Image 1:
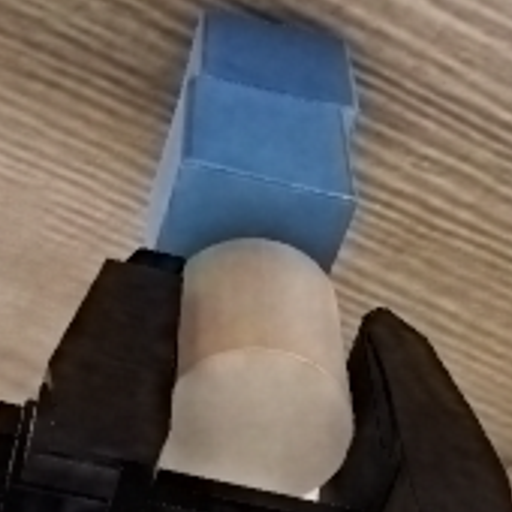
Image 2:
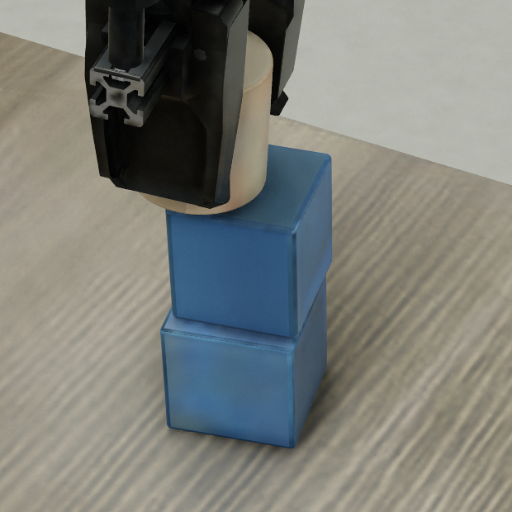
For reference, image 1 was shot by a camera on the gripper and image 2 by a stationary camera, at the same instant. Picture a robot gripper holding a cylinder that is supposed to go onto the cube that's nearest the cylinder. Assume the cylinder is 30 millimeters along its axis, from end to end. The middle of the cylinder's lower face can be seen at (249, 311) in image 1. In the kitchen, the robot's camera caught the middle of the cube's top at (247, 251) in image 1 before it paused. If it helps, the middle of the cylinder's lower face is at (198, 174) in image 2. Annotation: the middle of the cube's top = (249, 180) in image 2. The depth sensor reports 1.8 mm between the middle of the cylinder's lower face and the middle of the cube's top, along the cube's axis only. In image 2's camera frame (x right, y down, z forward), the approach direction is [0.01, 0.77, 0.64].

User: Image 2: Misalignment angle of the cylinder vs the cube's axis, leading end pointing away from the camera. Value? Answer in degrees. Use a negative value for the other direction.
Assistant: 1
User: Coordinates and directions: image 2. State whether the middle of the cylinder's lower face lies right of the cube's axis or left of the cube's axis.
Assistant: Left
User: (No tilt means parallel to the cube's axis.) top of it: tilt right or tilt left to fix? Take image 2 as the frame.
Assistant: left
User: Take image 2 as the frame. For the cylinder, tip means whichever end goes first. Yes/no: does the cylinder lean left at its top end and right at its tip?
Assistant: no
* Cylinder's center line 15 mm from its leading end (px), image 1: (251, 367)
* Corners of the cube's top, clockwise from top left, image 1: (182, 158), (362, 201), (306, 337), (137, 298)
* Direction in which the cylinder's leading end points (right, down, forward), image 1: [0.00, -0.42, 0.91]
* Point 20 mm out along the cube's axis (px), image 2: (247, 101)
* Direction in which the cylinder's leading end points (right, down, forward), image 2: [-0.07, 0.76, 0.64]
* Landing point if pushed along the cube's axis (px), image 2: (198, 181)
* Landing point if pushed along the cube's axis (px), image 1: (249, 304)
